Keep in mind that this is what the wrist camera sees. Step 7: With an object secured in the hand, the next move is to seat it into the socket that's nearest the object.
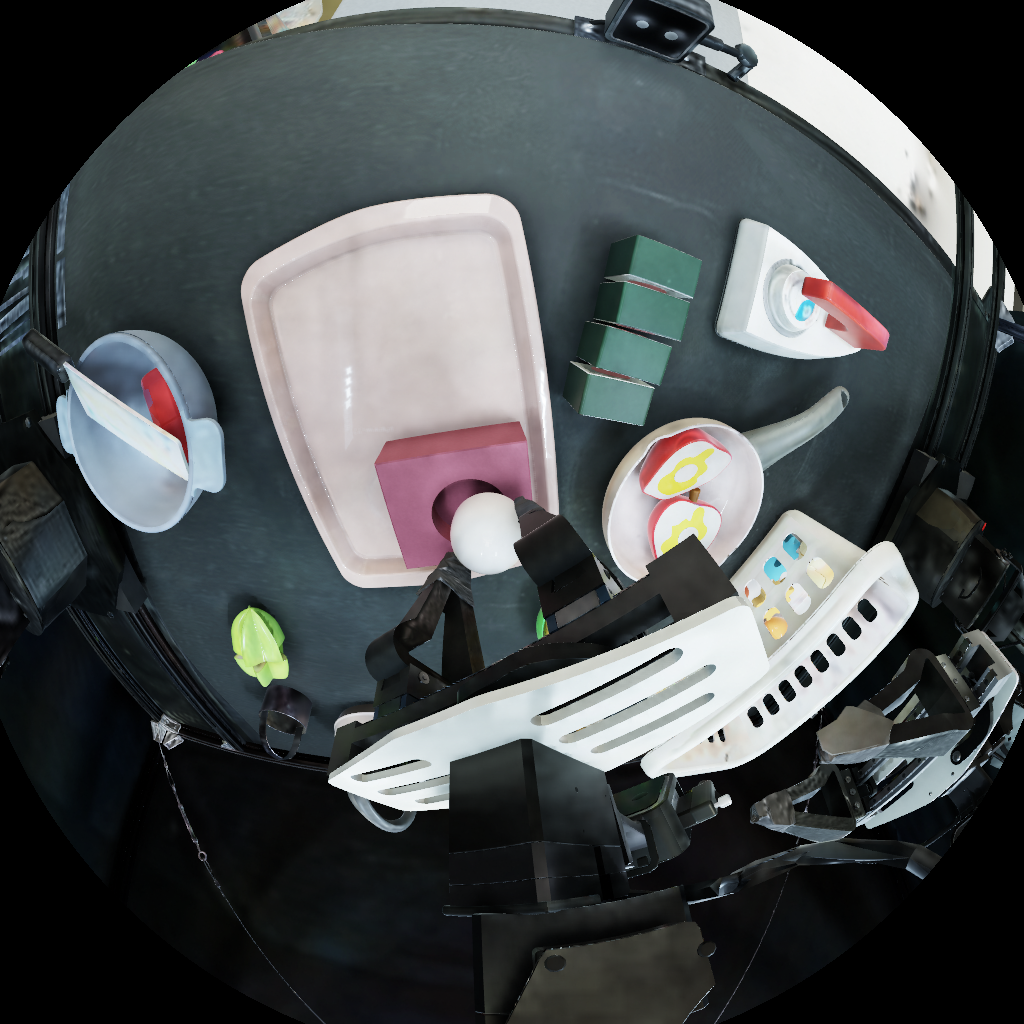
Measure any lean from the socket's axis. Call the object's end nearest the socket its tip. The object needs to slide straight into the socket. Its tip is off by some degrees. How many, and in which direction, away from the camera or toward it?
8 degrees, away from the camera.
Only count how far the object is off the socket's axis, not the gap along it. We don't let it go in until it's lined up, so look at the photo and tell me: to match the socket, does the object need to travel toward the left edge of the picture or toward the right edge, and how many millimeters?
Toward the left edge, 9.5 mm
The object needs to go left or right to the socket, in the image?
Left
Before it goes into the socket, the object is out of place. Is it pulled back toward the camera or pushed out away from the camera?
Pushed out
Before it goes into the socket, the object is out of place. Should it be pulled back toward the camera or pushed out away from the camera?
Pulled back
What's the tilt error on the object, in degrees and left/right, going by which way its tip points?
7° right
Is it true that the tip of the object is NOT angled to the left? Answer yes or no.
yes
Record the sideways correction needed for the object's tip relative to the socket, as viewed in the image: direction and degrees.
Left, 7°
